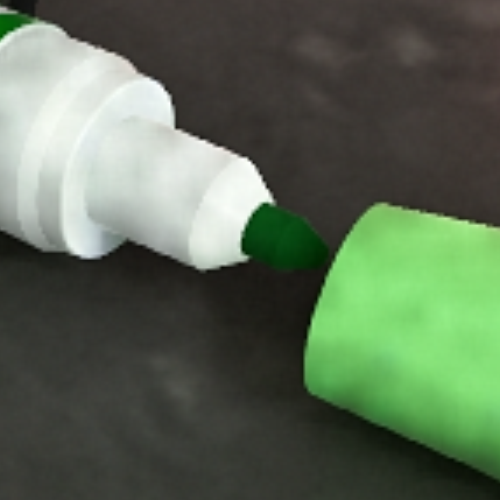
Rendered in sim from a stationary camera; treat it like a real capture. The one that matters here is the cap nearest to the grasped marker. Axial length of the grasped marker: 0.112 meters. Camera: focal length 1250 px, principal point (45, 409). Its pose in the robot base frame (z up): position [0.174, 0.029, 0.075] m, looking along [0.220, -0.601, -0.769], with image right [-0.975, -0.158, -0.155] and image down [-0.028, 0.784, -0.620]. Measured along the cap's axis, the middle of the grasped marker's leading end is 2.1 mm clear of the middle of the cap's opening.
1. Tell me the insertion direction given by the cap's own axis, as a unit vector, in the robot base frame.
[-0.91, 0.41, 0.00]
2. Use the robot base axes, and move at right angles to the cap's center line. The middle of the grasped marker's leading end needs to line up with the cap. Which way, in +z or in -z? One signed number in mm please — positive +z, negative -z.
-3.5
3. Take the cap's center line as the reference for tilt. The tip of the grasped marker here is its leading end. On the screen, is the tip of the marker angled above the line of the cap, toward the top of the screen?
No
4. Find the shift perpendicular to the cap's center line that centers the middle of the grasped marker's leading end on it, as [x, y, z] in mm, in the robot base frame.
[0.1, 0.2, -3.5]
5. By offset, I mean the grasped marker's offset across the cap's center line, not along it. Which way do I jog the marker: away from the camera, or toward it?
away
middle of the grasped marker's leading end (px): (325, 258)
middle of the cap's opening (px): (348, 300)
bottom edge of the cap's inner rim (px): (317, 386)
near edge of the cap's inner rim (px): (322, 293)
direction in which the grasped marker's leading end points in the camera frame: [0.77, 0.43, -0.48]
